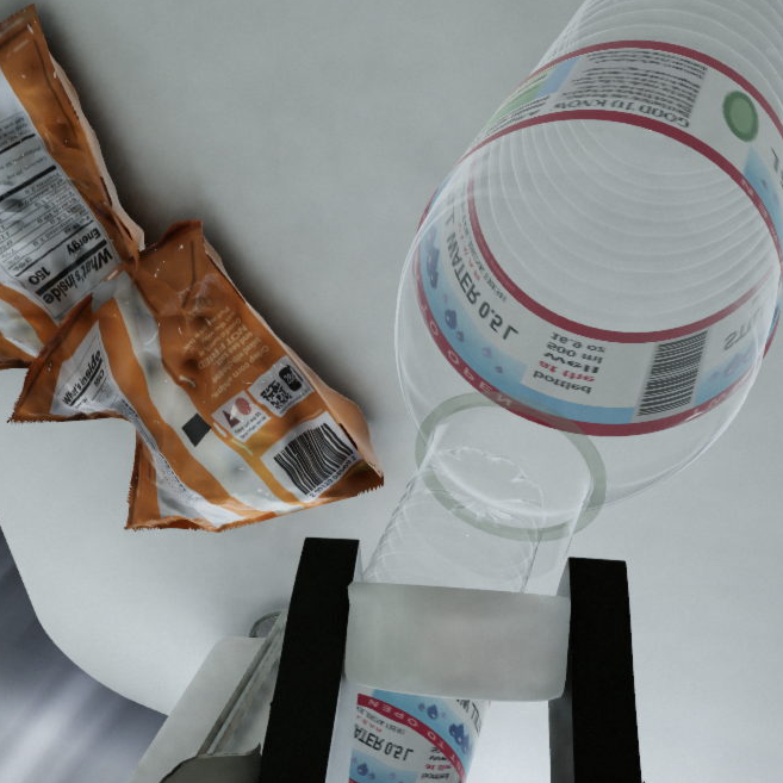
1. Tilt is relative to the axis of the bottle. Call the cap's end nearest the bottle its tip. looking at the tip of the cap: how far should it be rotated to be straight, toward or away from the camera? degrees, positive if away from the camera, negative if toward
+35°
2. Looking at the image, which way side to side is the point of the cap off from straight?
Left
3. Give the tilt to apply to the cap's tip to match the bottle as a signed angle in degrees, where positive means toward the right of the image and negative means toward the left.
+19°
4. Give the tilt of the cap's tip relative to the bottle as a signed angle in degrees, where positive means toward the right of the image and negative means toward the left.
-19°
